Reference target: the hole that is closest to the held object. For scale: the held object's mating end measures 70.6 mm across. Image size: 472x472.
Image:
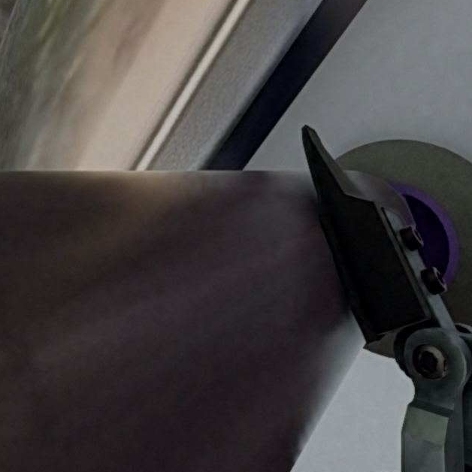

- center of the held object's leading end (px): (360, 226)
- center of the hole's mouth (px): (386, 245)
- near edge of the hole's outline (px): (448, 240)
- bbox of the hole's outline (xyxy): [335, 191, 448, 302]
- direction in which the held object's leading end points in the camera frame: [0.52, -0.05, 0.85]
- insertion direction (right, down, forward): [0.57, 0.09, 0.81]
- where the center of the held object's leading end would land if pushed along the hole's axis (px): (371, 226)
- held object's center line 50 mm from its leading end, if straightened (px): (327, 227)
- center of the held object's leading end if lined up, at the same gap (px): (376, 247)
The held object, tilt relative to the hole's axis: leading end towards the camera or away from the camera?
away
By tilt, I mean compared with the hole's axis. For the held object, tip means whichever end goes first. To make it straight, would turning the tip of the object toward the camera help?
Yes
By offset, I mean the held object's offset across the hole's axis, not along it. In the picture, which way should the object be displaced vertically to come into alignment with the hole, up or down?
Down
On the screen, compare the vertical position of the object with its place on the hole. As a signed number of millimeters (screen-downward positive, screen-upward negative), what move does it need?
+13.5 mm
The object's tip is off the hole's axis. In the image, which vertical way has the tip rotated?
Up
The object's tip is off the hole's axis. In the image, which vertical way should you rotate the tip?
Down
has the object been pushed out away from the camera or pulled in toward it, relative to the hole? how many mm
pushed out away from the camera, 8.1 mm
